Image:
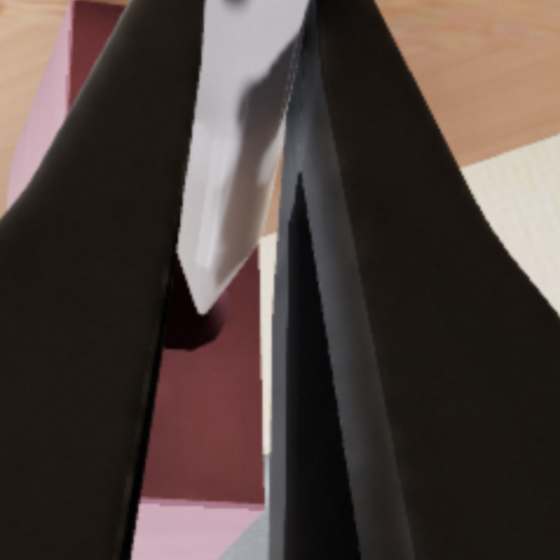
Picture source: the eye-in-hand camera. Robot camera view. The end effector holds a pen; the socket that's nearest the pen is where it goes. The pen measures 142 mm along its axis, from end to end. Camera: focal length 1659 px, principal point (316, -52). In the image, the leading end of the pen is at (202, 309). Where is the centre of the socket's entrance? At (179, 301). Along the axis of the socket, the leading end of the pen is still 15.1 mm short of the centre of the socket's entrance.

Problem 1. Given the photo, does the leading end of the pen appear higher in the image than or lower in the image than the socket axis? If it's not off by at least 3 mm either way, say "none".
Lower

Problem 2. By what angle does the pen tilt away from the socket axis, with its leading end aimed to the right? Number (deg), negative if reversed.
10

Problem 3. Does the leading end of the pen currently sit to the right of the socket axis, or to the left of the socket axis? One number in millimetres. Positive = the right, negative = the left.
-1

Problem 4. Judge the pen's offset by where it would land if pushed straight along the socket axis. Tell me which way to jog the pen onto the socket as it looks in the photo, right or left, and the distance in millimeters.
Right, 1 millimeter

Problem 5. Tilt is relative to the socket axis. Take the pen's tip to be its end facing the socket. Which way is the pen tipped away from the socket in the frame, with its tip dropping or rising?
dropping

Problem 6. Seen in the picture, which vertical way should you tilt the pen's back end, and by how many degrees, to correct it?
Down, 4°
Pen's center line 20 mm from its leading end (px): (221, 200)
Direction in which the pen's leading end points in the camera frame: [-0.13, 0.62, 0.77]
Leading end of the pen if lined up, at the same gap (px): (218, 240)
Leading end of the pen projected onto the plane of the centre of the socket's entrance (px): (163, 367)
